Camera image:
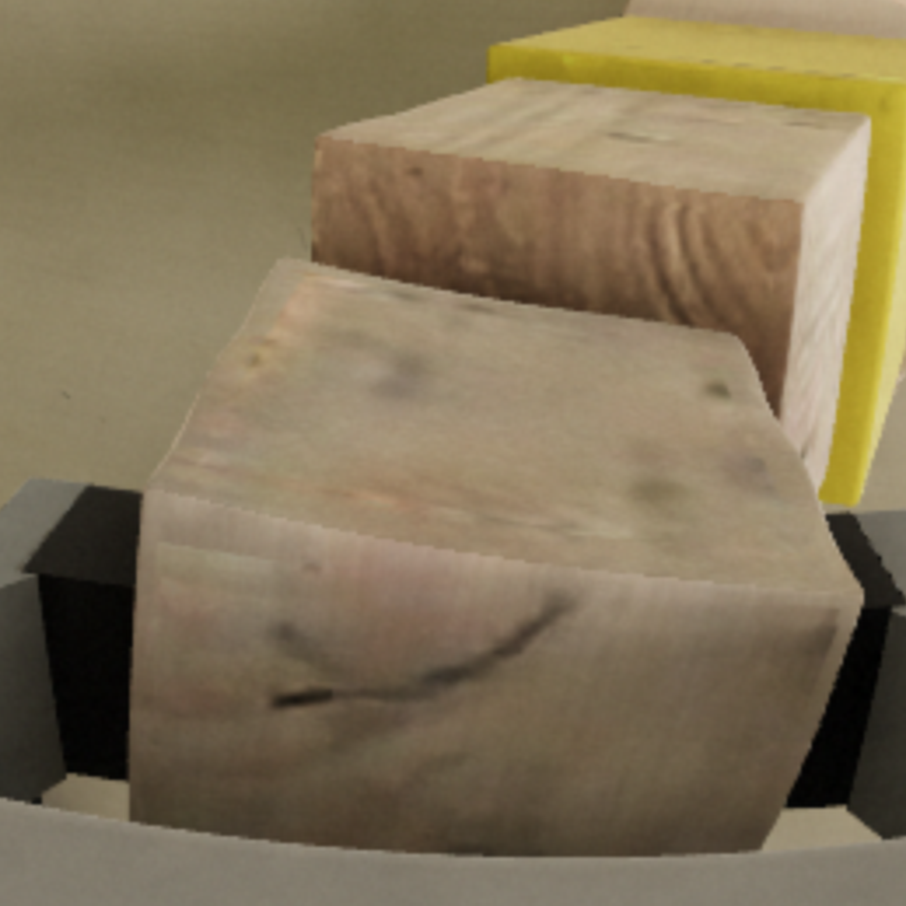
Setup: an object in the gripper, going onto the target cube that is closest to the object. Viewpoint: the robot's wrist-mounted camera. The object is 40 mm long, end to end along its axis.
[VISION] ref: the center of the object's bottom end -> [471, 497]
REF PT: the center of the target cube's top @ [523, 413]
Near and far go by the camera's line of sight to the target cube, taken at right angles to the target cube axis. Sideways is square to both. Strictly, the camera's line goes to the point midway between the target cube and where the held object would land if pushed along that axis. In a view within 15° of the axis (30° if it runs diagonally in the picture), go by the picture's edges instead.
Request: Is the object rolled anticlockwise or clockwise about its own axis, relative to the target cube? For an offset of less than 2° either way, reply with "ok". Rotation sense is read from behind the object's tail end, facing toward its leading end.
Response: clockwise

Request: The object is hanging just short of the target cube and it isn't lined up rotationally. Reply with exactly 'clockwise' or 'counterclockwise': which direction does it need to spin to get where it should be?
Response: counterclockwise

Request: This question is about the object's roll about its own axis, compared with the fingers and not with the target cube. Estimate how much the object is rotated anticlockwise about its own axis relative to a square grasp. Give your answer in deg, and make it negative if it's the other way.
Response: -8

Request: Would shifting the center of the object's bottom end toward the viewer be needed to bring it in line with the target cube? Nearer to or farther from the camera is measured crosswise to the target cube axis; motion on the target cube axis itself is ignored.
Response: yes

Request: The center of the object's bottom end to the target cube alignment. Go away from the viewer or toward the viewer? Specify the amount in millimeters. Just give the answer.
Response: 2.8 mm toward

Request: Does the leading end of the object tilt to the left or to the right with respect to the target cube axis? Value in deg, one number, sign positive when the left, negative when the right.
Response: 20
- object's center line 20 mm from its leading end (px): [464, 628]
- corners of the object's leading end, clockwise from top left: [278, 253], [741, 330], [636, 691], [233, 627]
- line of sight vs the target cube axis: 33°
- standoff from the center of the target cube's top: 11.8 mm
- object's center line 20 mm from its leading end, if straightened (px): [355, 604]
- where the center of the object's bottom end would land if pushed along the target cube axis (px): [524, 447]
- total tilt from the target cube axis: 24°
